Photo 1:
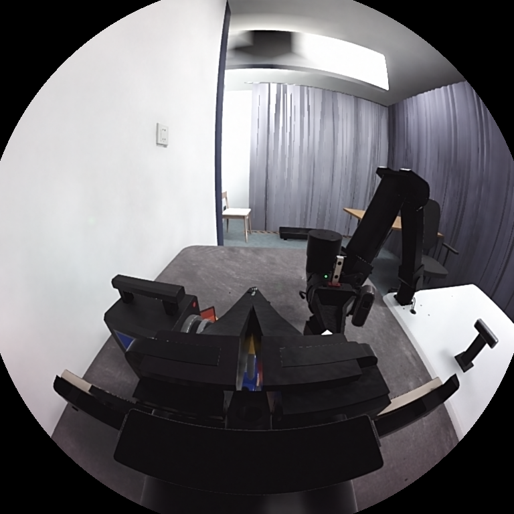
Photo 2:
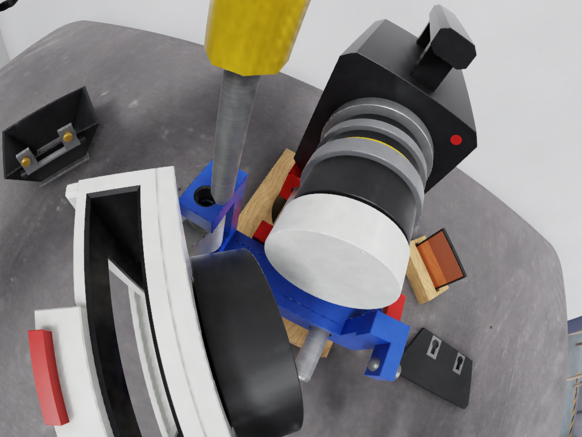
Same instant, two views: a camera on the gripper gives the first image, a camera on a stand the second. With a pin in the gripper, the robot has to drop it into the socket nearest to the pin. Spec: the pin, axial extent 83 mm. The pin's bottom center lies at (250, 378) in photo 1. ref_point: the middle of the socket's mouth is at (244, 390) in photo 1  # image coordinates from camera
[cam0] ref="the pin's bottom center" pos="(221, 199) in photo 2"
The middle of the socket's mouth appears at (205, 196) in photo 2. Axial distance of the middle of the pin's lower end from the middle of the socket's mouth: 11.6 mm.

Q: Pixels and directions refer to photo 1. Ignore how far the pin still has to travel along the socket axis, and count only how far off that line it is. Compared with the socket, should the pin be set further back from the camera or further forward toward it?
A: Further forward
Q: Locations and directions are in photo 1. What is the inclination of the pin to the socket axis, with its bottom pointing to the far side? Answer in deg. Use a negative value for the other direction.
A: -1
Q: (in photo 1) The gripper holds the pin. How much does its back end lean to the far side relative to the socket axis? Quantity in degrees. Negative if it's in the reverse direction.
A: 1
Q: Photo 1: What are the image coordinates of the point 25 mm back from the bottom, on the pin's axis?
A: (250, 364)
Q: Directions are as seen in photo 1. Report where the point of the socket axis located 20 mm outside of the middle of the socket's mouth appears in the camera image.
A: (244, 381)
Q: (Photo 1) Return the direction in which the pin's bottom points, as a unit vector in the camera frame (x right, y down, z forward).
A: [-0.03, 0.91, 0.42]
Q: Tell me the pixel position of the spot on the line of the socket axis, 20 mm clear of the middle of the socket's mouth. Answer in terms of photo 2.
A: (206, 161)
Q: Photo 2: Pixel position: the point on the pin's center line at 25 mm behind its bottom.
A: (228, 148)
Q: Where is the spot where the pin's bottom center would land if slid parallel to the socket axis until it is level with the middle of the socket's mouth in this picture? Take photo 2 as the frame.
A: (219, 216)
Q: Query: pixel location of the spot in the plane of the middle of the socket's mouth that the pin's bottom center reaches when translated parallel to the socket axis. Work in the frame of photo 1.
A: (250, 383)
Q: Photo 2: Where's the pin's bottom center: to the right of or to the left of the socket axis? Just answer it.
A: Right
